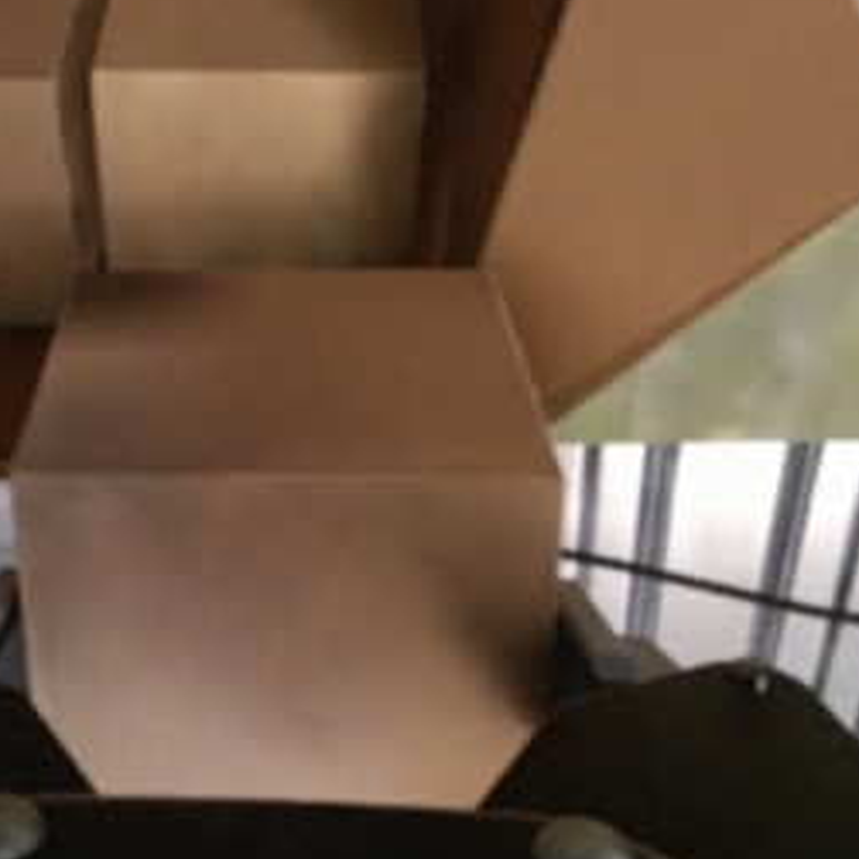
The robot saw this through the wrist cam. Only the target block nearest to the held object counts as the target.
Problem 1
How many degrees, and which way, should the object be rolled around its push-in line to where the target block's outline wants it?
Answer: 2° clockwise.
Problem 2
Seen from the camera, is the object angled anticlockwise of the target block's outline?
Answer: Yes
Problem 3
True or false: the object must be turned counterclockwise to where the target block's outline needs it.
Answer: False
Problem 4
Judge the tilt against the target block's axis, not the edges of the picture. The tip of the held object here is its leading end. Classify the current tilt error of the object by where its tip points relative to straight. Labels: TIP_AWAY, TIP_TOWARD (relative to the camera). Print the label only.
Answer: TIP_AWAY
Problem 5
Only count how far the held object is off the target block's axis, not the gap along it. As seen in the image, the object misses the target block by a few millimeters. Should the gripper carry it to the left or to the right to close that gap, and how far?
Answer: To the left, 6.1 mm
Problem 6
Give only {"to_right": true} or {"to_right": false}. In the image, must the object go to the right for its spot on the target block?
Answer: {"to_right": false}
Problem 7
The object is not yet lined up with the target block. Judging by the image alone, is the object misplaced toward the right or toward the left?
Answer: Toward the right
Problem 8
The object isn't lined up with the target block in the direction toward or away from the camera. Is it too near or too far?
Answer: Too far
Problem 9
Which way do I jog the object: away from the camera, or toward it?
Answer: toward
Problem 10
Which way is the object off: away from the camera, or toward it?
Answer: away
